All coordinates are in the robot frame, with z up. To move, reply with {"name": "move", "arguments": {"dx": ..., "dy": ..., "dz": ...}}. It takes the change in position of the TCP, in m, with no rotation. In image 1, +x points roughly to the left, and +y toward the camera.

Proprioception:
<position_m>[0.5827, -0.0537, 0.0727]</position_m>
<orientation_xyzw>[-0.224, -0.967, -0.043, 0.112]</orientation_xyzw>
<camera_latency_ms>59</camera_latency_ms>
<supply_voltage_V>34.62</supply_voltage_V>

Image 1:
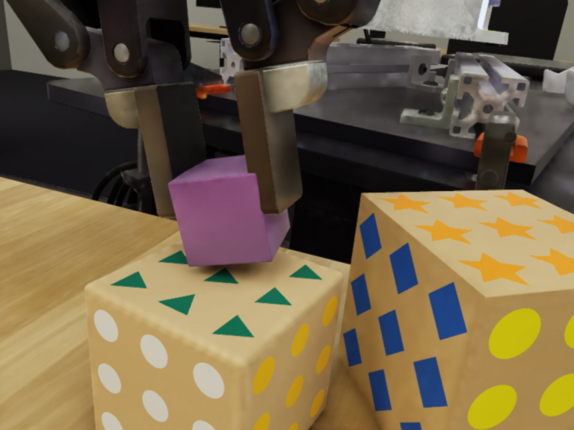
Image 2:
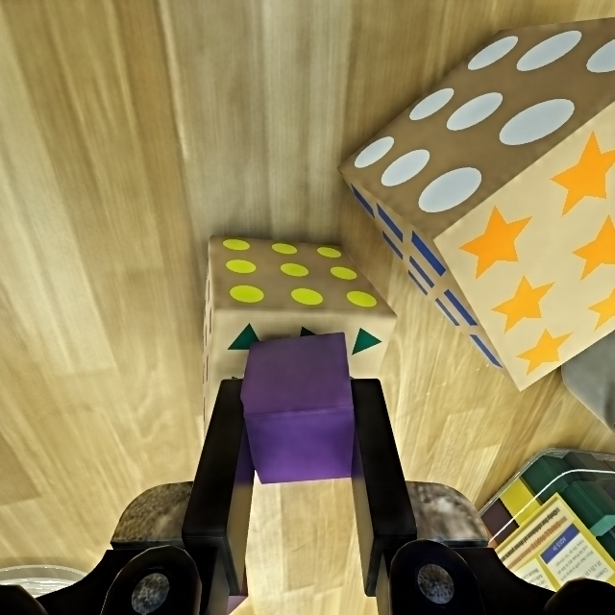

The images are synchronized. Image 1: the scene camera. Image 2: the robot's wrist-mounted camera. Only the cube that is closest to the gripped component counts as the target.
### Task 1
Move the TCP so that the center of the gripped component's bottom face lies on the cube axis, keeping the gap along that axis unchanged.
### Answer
{"name": "move", "arguments": {"dx": 0.0056, "dy": 0.0096, "dz": 0.0000}}
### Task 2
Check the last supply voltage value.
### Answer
34.62 V
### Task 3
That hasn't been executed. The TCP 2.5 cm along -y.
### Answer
{"name": "move", "arguments": {"dx": 0.0000, "dy": -0.0250, "dz": 0.0000}}
